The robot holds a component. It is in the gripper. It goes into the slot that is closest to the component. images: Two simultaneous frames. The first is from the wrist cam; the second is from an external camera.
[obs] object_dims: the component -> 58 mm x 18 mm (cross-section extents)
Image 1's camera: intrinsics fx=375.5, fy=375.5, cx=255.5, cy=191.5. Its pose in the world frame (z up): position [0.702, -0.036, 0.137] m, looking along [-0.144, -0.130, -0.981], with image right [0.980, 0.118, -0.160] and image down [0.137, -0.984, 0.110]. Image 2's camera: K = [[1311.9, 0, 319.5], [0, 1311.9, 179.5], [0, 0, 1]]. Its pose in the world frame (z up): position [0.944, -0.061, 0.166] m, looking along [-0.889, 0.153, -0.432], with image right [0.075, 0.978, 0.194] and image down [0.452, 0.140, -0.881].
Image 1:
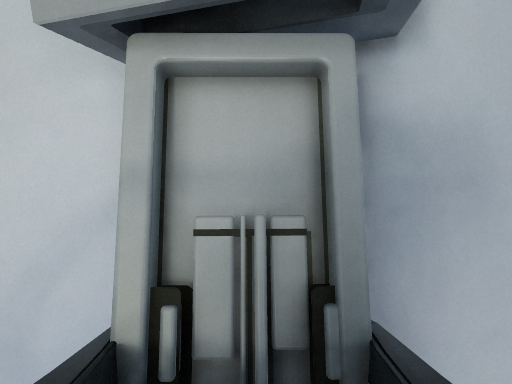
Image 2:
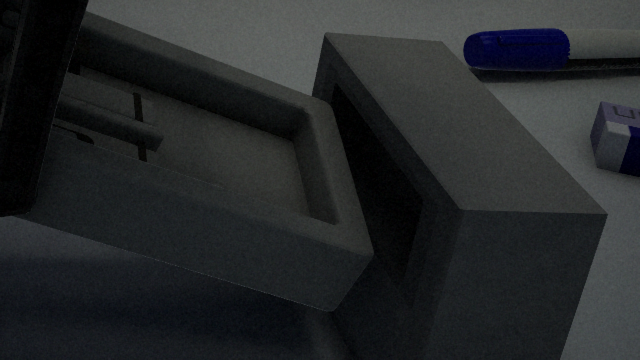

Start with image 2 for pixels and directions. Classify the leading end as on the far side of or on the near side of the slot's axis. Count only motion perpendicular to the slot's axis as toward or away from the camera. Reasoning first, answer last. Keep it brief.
Image 2: leading end at (334, 203), slot at (366, 175)
Image 1: leading end at (242, 50), slot at (240, 18)
Let g be the gap along the axis, d the offset away from image 2's camera, and s the offset downward in image 2
s ≈ 6.6 mm
In image 2 it looks 7.1 mm out along the axis: 0.92 g + 0.38 d = 7.1
In image 1 it looks -0.3 mm across the axis (right is positive): -0.8 d + 0.61 s = -0.3
Solving: g = 5.5 mm, d = 5.4 mm
So: far side
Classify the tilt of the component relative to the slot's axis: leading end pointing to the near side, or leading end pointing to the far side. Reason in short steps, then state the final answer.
If it were straight, the component would be seen about 69° from end-on
It's seen about 65° from end-on
Its back end leans 69 - 65 = 4° to the near side, so its leading end points to the far side
So: far side
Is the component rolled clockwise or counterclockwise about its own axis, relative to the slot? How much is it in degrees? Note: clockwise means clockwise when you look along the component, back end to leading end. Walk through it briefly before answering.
Across its leading end, its midline runs from (315, 230) to (354, 174)
Matched to the slot, that would run from (317, 235) to (352, 170)
So it's rolled about 11° clockwise
So: 11° clockwise
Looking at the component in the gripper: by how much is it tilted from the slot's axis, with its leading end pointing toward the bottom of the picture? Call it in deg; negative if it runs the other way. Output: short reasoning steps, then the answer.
Leading end at (334, 203)
50 mm back along its center line: (136, 135)
If it were straight, that would be at (120, 196)
The difference has a component of 61.9 px toward the top of the picture
At about 4.62 px/mm, that's 61.9 / 4.62 = 13.4 mm
Its back end leans asin(13.4 / 50) = 16° that way, so its leading end points toward the bottom of the picture
So: 16
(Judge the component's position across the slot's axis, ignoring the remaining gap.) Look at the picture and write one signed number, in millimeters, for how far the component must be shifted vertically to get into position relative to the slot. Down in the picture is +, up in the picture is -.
-6.6 mm
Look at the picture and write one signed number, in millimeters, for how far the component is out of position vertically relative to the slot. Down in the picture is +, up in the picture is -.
+6.6 mm
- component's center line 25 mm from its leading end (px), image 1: (242, 137)
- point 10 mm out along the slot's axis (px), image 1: (244, 58)
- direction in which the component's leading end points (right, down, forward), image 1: [-0.01, -0.98, 0.17]
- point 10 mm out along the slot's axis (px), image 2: (325, 174)
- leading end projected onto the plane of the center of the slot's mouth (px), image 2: (356, 203)
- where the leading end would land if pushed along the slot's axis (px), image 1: (239, 29)
